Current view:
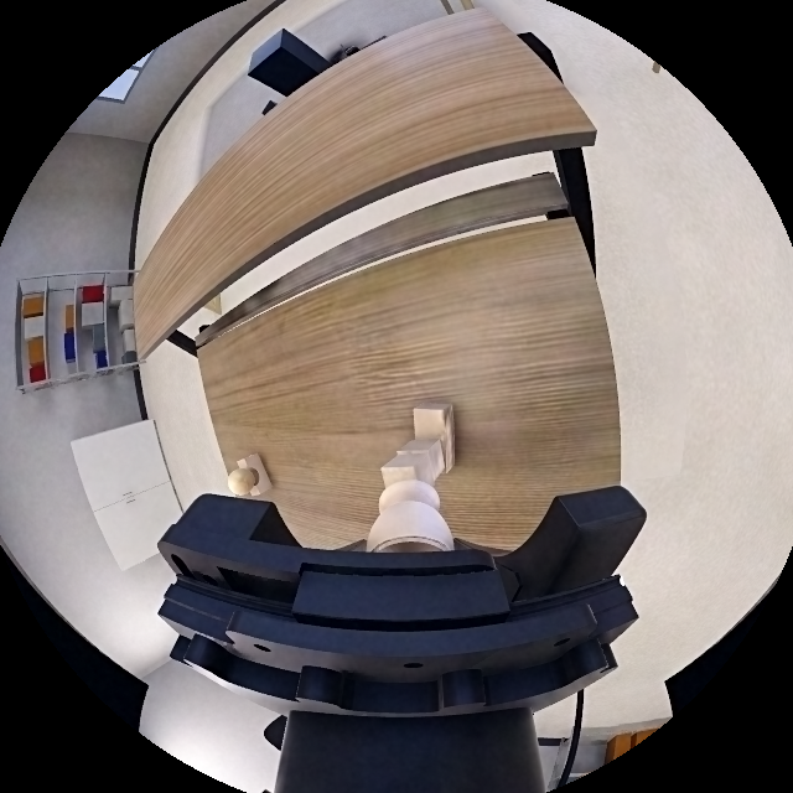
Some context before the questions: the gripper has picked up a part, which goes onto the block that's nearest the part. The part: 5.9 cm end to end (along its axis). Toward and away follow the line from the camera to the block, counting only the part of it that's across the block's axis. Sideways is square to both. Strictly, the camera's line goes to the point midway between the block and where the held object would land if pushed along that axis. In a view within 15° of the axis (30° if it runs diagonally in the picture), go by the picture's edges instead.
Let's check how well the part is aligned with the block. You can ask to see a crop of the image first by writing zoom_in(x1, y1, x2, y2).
zoom_in(320, 440, 520, 640)
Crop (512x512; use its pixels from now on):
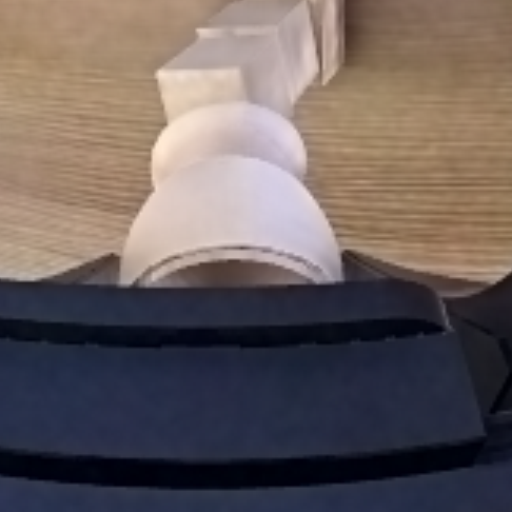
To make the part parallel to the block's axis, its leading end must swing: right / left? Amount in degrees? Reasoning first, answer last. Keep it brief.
Leading end at (228, 164)
30 mm back along its center line: (230, 238)
If it were straight, that would be at (174, 226)
The difference has a component of 48.4 px right
At about 4.24 px/mm, that's 48.4 / 4.24 = 11.4 mm
Its rear end leans asin(11.4 / 30) = 22° that way, so its leading end points left
Answer: right, 22 degrees
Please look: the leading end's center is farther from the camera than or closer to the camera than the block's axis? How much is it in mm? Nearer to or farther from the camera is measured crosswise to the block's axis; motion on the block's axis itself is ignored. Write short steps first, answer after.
Leading end at (228, 164), block at (205, 116)
Gap along the axis ≈ 20.9 mm
Pushed straight on, it lands at (259, 128)
Its miss has a component of 26.4 px closer to the camera
Scale that way ≈ 2.69 px/mm
Offset = 26.4 / 2.69 = 9.8 mm
Answer: closer, 9.8 mm
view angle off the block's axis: 39 degrees
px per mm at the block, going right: 3.4
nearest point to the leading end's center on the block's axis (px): (171, 149)
